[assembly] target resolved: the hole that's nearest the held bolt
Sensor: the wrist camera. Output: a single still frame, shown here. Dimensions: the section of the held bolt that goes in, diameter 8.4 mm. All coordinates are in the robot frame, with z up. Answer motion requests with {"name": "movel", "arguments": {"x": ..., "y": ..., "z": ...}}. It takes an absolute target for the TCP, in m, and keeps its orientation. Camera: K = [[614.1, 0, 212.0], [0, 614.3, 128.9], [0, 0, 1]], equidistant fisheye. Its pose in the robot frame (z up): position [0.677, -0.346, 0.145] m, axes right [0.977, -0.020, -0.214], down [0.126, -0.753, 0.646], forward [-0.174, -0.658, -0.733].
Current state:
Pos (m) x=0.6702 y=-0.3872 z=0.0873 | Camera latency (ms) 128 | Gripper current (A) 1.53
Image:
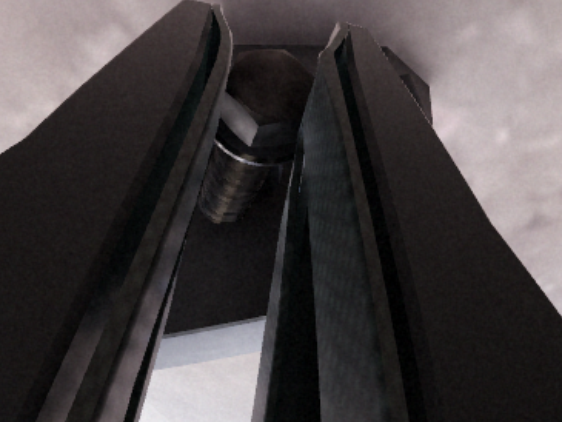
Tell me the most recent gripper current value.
1.53 A
